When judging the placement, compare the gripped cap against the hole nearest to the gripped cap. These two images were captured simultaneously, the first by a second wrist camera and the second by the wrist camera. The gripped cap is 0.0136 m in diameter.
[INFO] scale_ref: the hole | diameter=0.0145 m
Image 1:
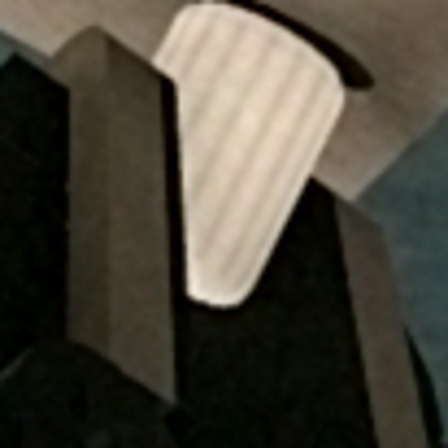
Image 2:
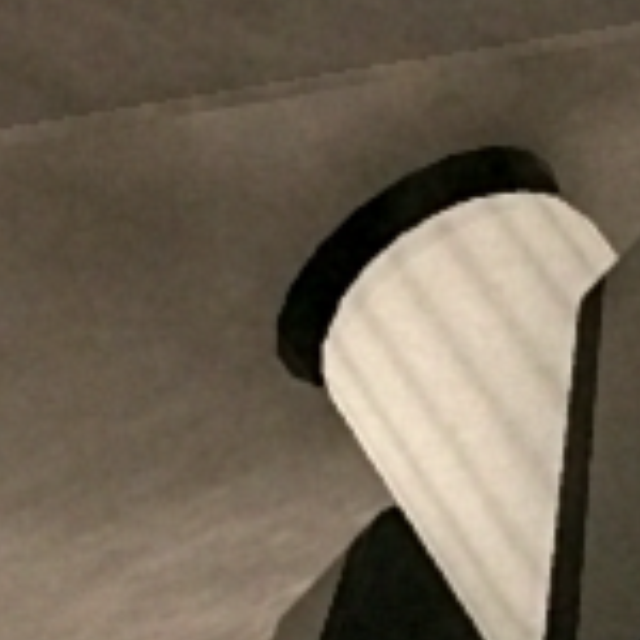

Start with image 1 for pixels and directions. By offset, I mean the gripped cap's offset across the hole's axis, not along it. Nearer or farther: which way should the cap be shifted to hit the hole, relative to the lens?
Nearer

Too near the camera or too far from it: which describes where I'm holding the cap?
Too far from it.

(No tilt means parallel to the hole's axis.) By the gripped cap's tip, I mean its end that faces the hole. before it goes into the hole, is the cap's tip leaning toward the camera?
no

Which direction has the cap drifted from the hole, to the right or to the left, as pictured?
It has drifted to the left.

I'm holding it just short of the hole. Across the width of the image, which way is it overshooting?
To the left.

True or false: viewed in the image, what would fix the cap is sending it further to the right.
True
